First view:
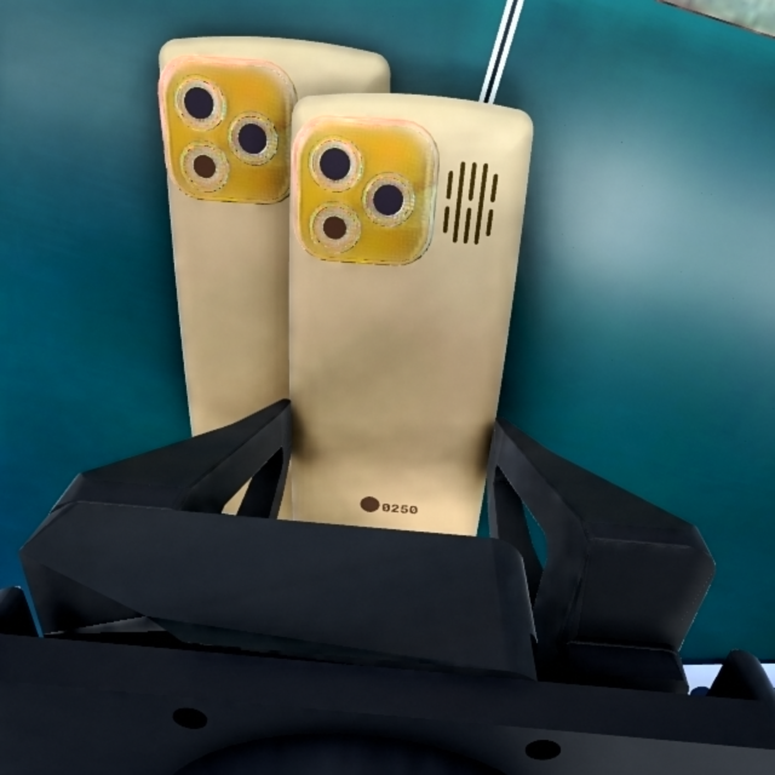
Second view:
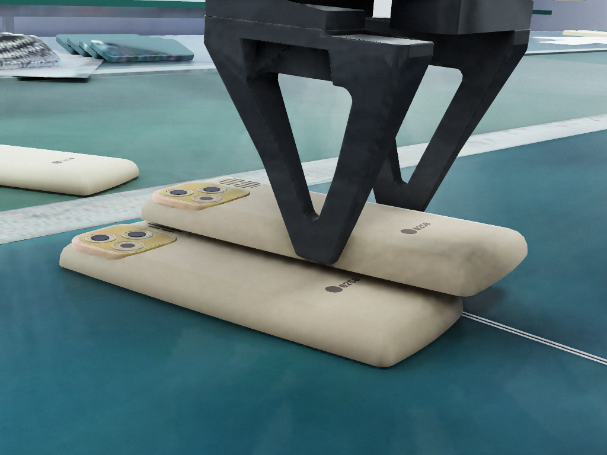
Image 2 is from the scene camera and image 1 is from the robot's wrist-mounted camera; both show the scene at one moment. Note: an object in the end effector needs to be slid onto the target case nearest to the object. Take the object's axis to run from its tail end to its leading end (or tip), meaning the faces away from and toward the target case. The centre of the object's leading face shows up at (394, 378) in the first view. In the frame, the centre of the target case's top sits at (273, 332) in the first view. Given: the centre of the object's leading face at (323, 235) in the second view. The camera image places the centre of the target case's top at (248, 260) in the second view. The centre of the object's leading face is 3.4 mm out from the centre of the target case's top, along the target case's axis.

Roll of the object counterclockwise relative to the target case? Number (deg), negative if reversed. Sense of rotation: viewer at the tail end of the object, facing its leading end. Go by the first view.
-1

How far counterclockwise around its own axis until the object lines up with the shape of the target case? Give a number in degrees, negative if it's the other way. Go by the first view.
1

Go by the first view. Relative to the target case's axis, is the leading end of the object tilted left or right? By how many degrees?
right, 1°

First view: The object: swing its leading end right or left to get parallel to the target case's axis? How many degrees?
left, 1°

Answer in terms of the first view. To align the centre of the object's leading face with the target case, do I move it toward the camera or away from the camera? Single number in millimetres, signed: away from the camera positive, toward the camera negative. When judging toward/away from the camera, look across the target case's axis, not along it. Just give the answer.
-2

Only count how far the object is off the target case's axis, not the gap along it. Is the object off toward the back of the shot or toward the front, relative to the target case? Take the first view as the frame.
Toward the back
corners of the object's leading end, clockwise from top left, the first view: (282, 87), (544, 103), (470, 575), (294, 561)
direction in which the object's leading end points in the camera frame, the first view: [0.06, -0.48, 0.88]
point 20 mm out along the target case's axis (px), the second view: (249, 202)
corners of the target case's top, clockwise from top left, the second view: (60, 239), (151, 213), (453, 282), (388, 328)
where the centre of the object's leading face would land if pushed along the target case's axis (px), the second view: (323, 244)
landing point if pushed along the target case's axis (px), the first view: (395, 372)
